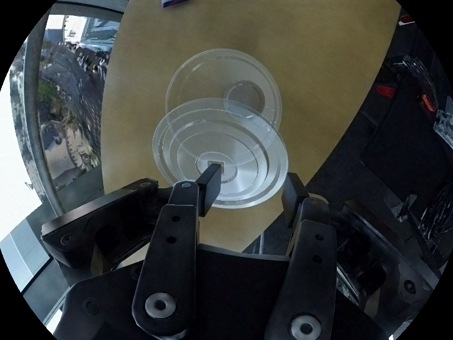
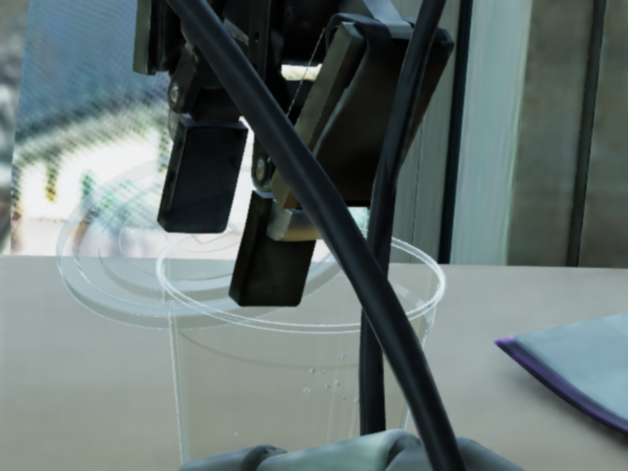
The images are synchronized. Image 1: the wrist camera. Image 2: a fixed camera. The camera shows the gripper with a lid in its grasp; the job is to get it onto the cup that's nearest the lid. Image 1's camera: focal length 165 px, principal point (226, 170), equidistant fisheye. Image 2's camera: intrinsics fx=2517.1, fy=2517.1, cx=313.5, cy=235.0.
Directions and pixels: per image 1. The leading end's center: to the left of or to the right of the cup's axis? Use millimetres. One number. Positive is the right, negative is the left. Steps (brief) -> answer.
Leading end at (217, 164), cup at (217, 109)
Gap along the axis ≈ 18.0 mm
Pushed straight on, it lands at (224, 154)
Its miss has a component of 6.8 px to the right
Scale that way ≈ 1.23 px/mm
Offset = 6.8 / 1.23 = 5.5 mm
Answer: 5.5
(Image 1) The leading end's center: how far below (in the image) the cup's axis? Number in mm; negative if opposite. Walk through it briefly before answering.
Leading end at (217, 164), cup at (217, 109)
Gap along the axis ≈ 18.0 mm
Pushed straight on, it lands at (224, 154)
Its miss has a component of 44.8 px toward the bottom of the picture
Scale that way ≈ 1.23 px/mm
Offset = 44.8 / 1.23 = 36.4 mm
Answer: 36.4
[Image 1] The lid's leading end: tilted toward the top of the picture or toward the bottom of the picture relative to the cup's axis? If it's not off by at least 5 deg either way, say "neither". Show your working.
Leading end at (217, 164)
10 mm back along its center line: (214, 173)
If it were straight, that would be at (212, 170)
The difference has a component of 3.7 px toward the bottom of the picture
At about 1.31 px/mm, that's 3.7 / 1.31 = 2.8 mm
Its back end leans asin(2.8 / 10) = 16° that way, so its leading end points toward the top of the picture
Answer: Up
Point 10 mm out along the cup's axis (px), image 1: (212, 111)
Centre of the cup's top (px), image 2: (301, 270)
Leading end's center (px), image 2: (212, 238)
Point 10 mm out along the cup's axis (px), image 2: (303, 241)
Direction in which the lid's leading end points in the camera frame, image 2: [0.14, 0.83, 0.54]
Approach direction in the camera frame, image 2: [-0.06, 0.93, 0.35]
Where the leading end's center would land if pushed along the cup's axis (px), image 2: (210, 291)
